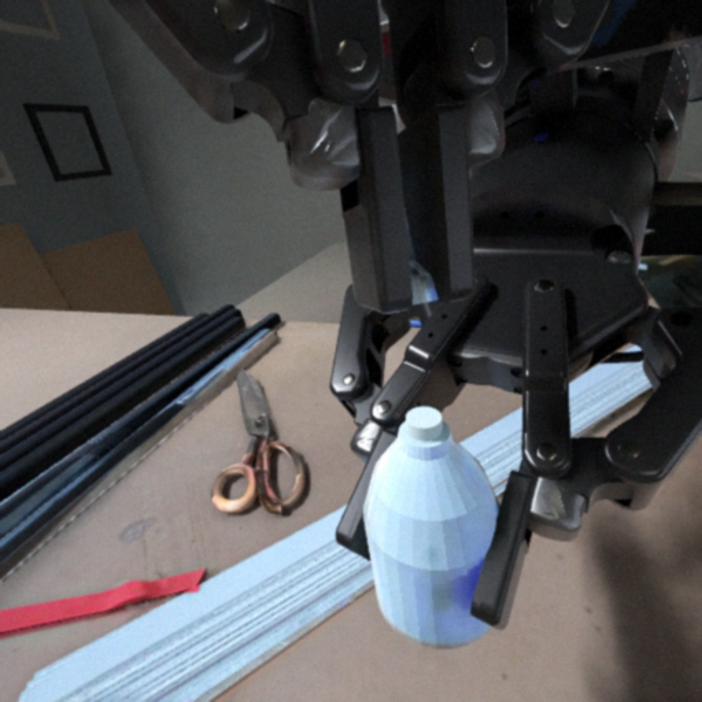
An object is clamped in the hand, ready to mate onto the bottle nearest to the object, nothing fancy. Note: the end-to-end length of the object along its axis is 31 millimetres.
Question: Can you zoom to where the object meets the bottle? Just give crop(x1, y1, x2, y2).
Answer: crop(310, 250, 530, 470)
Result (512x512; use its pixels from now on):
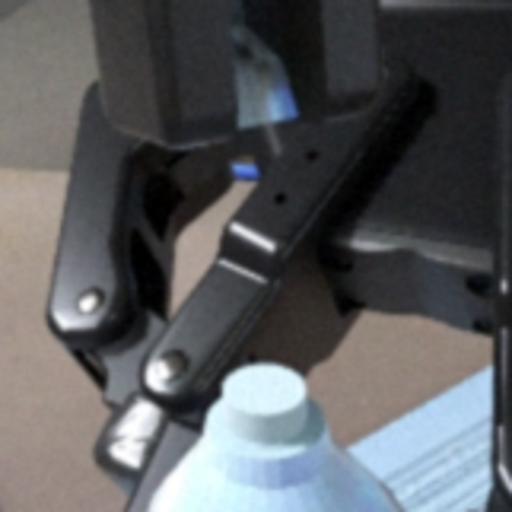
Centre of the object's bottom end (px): [236, 129]
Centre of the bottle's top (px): [263, 388]
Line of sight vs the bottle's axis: 53 degrees
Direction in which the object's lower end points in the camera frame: [0.20, 0.98, 0.09]
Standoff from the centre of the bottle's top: 28.2 mm
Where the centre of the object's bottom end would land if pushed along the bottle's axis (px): [250, 360]
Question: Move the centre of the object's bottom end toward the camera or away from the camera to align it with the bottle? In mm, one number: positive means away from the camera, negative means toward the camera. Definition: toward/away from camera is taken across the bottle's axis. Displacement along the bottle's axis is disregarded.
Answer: -5.4
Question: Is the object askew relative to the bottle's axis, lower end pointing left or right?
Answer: Right
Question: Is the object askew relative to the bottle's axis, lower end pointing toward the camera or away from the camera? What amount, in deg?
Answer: 21 degrees toward
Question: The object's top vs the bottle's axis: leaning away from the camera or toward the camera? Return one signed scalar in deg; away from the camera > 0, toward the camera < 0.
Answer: 21
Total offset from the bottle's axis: 5.5 mm
